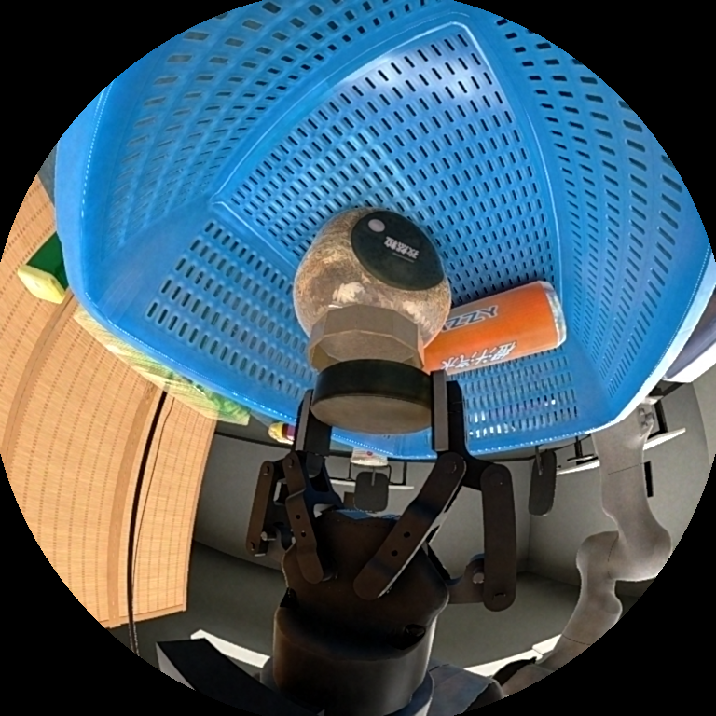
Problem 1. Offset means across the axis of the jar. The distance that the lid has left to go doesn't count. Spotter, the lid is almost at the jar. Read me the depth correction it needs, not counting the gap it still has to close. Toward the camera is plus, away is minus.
+15 mm
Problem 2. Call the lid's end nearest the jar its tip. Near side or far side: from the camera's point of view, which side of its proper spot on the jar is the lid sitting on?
Far side
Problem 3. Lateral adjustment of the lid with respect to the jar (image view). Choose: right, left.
Left
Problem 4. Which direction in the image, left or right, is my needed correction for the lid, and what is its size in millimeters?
Left, 8 mm
